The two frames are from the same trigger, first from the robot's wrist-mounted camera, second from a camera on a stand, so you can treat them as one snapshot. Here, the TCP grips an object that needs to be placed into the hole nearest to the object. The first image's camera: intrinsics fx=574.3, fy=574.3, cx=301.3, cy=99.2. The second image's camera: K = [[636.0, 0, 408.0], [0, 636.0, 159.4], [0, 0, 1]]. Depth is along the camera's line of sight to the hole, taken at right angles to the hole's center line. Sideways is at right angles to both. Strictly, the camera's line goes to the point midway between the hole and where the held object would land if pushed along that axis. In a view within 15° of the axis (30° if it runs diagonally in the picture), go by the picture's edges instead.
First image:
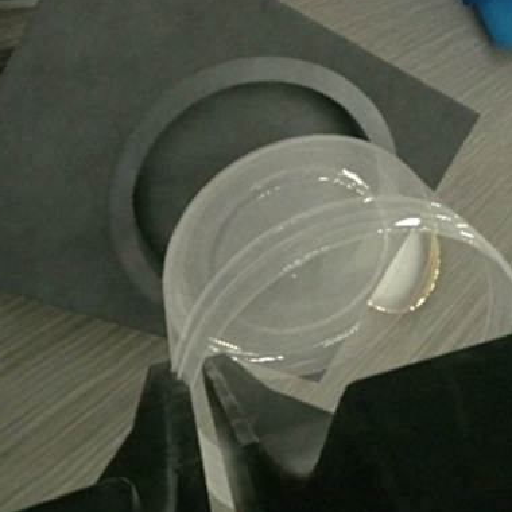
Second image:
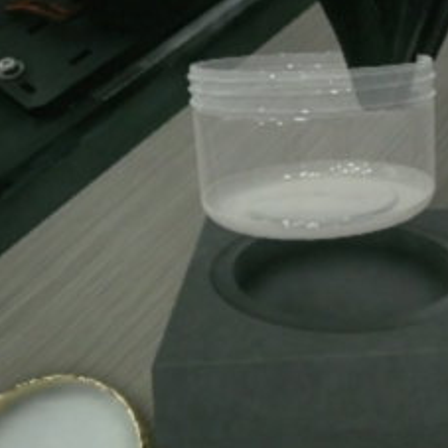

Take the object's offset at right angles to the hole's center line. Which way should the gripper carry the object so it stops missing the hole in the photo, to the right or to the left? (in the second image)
It should carry it to the right.
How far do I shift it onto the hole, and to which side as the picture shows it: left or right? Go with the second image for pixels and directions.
9.9 mm to the right
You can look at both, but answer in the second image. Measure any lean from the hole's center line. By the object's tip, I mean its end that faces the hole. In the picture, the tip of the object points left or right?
right
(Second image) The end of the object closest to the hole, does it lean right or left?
It leans right.
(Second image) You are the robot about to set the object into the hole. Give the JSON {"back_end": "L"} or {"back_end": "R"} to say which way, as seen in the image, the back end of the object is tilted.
{"back_end": "L"}
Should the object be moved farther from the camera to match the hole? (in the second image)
No
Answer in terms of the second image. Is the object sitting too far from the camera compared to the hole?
Yes
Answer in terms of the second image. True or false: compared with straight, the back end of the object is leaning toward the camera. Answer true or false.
false
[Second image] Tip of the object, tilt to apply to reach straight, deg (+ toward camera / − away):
-3°
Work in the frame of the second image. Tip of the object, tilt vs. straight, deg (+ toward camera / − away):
3°
